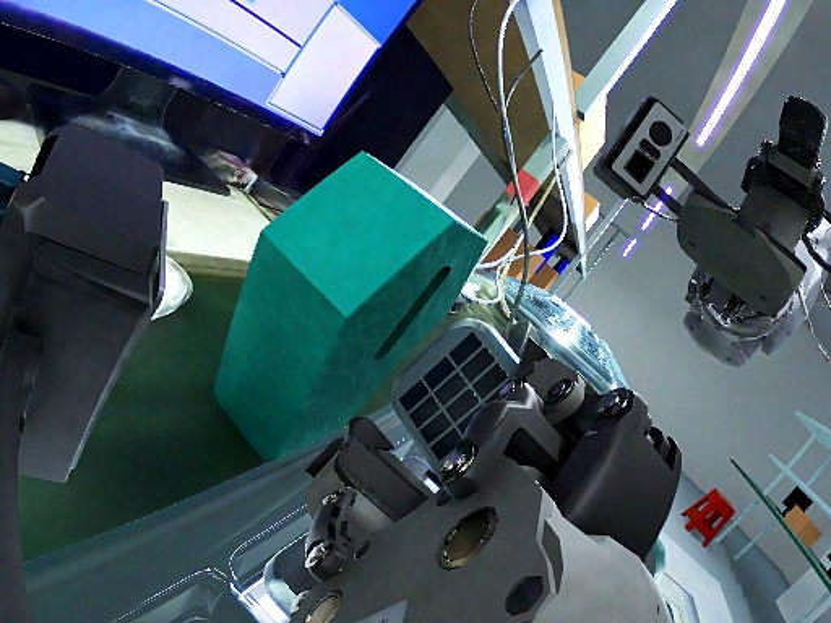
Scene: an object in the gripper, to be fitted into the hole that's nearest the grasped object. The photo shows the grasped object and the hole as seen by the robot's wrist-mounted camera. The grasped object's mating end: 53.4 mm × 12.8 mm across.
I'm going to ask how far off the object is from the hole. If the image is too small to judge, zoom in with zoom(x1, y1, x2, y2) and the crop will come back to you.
zoom(270, 230, 520, 480)
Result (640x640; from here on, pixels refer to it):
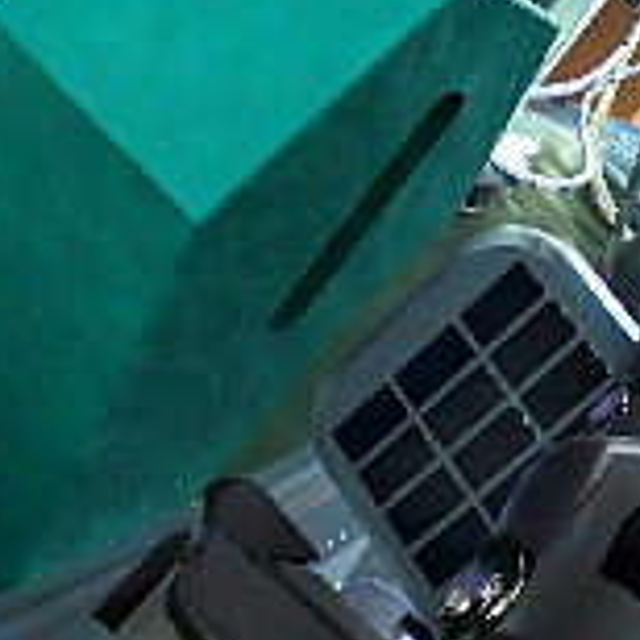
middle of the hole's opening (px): (362, 217)
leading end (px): (408, 307)
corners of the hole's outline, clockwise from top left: (445, 88), (471, 96), (291, 329), (255, 338)
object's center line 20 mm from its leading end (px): (477, 403)
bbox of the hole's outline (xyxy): [255, 88, 471, 338]
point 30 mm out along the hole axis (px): (491, 335)
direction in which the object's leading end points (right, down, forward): [-0.52, -0.71, 0.48]
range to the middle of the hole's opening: 18.7 cm
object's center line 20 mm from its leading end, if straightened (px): (498, 391)
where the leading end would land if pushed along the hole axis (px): (332, 237)

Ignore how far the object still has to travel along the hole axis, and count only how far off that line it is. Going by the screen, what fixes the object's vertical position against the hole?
Bring it higher

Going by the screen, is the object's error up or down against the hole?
The error is down on the screen.

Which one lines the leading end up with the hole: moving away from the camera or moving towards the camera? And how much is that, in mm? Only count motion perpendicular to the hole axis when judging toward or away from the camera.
Can't tell exactly from this view: somewhere between 3.0 mm towards and 7.0 mm away. I'd look again from closer, or from another side.

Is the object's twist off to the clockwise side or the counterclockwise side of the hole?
clockwise

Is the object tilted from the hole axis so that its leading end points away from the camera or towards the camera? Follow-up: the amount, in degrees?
11.7 degrees away

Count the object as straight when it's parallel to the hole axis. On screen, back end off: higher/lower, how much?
Lower, 10.2°

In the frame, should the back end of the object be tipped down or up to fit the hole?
up
